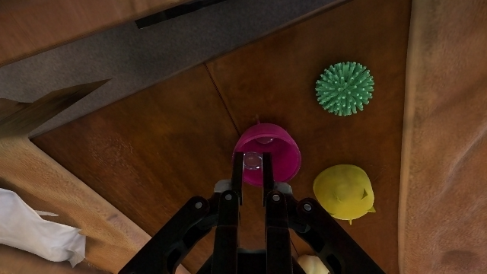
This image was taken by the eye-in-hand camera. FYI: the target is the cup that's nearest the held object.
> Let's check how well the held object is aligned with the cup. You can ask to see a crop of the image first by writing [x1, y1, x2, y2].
[210, 80, 350, 220]
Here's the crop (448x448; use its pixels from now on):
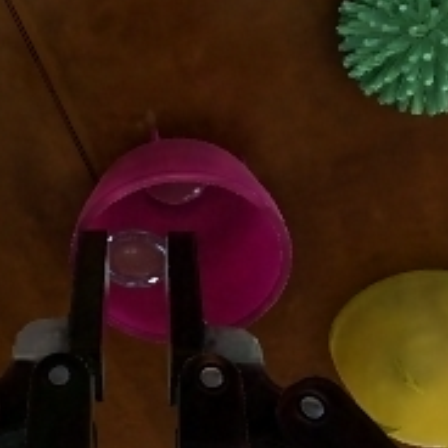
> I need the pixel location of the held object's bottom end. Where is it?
(135, 250)
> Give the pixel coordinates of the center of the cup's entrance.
(179, 267)
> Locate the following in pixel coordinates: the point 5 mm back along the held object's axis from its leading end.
(135, 264)
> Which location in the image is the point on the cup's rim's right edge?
(283, 265)
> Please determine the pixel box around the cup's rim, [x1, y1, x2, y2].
[79, 182, 283, 339]
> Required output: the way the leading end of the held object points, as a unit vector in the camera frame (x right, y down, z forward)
[0.03, -0.62, 0.78]
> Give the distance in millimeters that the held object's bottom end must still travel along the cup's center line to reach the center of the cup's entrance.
2.1 mm
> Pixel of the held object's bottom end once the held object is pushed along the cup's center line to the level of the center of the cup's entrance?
(135, 245)
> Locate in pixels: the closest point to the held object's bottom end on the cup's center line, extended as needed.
(180, 272)
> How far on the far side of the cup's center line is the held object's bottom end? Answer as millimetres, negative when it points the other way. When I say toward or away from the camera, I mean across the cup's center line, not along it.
-7.6
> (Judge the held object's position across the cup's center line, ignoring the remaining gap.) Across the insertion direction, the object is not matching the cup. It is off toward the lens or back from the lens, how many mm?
Toward the lens, 7.6 mm.
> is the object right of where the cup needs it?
no
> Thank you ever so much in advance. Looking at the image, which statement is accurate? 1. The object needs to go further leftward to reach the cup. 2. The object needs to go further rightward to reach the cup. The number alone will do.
2
